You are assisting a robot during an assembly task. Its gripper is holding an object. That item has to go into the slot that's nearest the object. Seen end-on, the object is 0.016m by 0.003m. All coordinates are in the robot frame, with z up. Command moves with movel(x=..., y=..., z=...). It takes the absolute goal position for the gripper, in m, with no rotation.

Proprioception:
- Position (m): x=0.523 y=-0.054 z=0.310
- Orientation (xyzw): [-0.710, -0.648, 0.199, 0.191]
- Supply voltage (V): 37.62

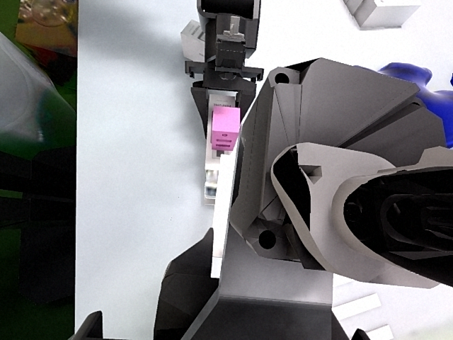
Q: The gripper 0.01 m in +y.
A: movel(x=0.523, y=-0.044, z=0.310)
